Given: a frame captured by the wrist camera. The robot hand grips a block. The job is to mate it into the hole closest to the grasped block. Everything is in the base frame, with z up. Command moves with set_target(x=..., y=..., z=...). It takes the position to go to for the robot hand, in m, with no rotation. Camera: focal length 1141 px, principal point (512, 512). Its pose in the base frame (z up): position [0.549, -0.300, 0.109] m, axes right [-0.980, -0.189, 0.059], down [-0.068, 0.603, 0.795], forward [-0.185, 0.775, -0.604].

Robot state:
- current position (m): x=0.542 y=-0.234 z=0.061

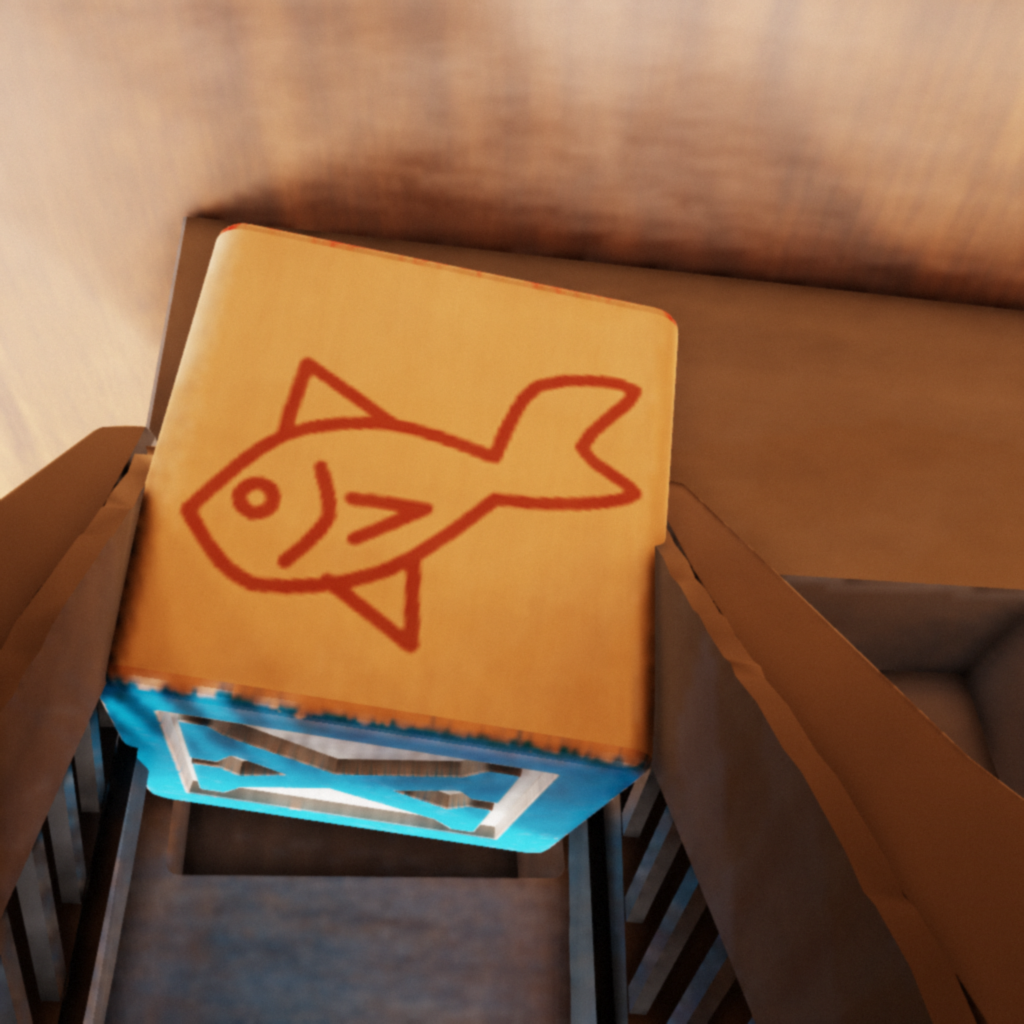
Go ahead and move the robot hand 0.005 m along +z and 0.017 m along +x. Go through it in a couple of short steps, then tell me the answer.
Now at x=0.542 y=-0.234 z=0.061
Move by x=0.017 y=0.000 z=0.005
x: 0.542 + 0.017 = 0.559
y: -0.234 + 0.000 = -0.234
z: 0.061 + 0.005 = 0.066
Final answer: set_target(x=0.559, y=-0.234, z=0.066)
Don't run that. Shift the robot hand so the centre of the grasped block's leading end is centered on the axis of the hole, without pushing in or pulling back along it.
set_target(x=0.542, y=-0.234, z=0.061)
